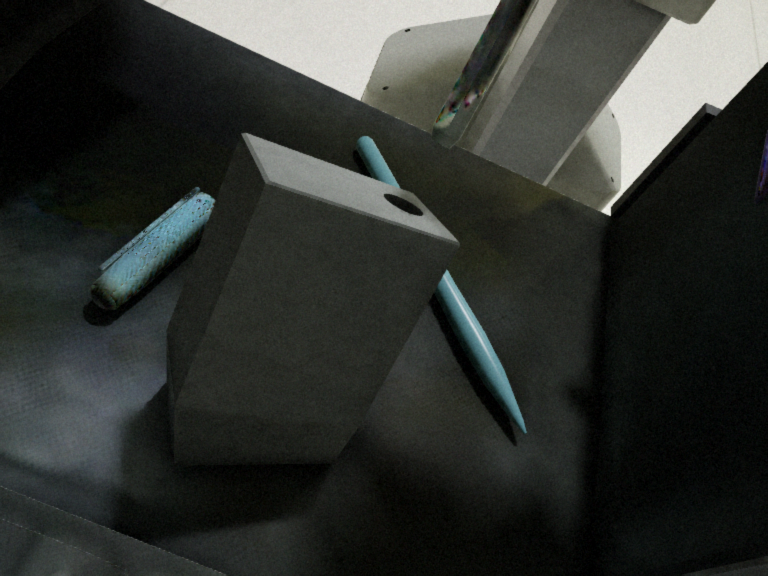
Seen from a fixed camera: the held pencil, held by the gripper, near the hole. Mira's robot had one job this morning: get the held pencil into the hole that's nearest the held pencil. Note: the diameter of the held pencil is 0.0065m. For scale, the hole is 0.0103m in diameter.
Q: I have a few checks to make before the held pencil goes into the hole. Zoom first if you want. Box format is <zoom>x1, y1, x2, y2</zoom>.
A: <zoom>270, 0, 560, 290</zoom>
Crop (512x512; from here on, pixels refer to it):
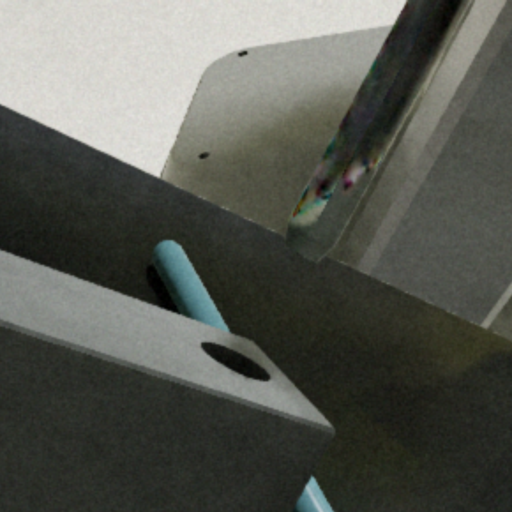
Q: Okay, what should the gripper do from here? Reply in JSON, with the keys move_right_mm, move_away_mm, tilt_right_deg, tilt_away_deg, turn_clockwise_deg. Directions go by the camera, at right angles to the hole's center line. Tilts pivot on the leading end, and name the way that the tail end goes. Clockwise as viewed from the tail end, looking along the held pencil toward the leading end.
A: {"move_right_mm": -1.1, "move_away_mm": 5.0, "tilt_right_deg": -2, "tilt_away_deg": -8, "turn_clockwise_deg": 0}
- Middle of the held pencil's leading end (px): x=299, y=254
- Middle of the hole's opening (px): x=235, y=361
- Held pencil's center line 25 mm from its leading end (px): x=405, y=62
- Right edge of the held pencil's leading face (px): x=319, y=265
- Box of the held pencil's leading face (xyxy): [280, 243, 319, 265]
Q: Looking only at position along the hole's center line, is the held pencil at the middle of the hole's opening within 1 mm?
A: No
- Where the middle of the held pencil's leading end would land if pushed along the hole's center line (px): x=239, y=373
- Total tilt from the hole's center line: 8.1°
